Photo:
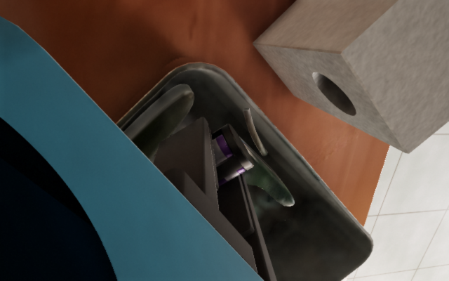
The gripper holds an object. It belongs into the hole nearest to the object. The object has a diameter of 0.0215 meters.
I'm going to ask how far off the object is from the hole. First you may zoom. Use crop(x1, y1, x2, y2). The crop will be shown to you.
crop(160, 10, 360, 210)
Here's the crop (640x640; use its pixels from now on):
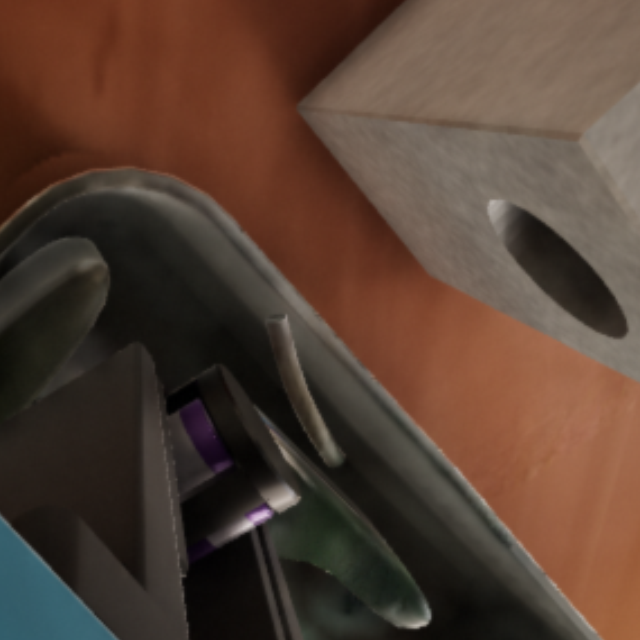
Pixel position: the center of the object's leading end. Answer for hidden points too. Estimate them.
(261, 430)
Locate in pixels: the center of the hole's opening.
(554, 269)
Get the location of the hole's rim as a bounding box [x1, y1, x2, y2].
[488, 199, 628, 338]
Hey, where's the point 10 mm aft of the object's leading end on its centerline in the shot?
(198, 467)
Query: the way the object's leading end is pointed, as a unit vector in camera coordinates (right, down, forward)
[0.85, -0.51, -0.15]
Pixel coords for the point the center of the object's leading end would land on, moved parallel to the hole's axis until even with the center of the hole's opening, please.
(504, 209)
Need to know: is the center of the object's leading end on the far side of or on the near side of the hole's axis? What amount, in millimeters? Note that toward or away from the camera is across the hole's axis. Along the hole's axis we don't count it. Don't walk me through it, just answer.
3 mm to the near side
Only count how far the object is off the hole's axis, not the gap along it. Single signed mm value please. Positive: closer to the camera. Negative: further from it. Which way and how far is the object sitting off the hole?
3
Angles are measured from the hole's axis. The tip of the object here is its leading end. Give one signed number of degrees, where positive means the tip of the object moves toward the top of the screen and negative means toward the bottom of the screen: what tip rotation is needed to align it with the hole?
11
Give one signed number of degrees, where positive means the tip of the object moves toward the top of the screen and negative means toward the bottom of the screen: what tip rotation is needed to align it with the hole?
11
